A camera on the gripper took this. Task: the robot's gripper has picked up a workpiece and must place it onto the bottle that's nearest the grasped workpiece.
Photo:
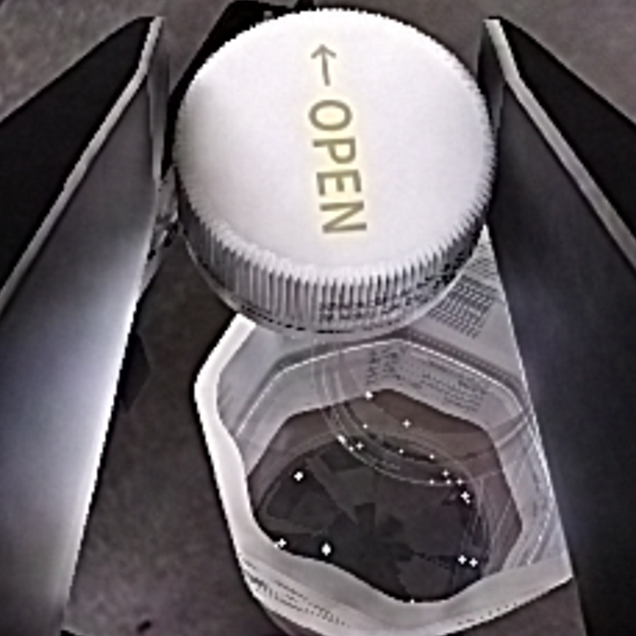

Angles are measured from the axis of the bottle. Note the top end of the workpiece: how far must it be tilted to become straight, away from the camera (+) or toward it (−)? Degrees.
-4°
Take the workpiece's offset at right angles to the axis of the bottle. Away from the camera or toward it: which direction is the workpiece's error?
Away from the camera.
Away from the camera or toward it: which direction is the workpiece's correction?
Toward the camera.
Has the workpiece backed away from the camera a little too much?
Yes
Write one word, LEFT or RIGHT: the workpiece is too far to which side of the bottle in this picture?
LEFT
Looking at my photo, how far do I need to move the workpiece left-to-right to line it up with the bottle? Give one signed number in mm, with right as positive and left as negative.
+15 mm
